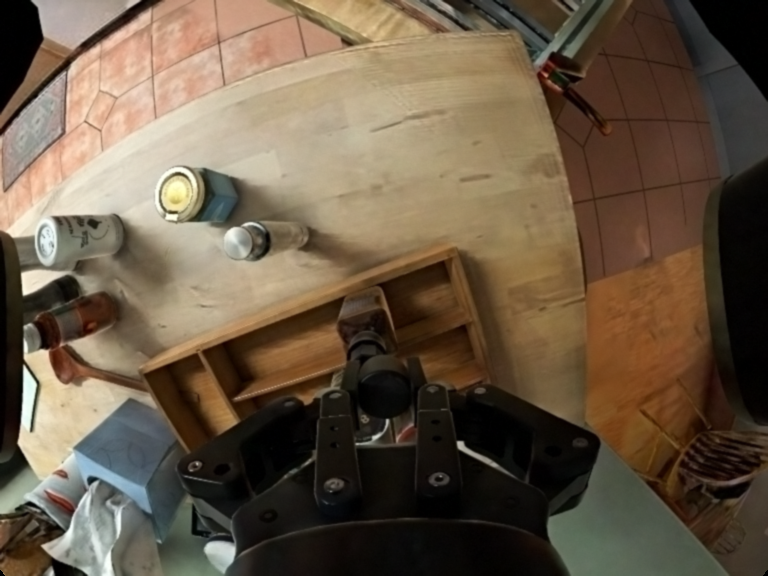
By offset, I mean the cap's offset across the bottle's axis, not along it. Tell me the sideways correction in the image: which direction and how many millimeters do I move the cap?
Left, 8.9 mm
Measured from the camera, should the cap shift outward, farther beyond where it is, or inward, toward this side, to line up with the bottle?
Outward
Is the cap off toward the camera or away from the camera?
toward the camera
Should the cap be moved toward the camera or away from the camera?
away from the camera
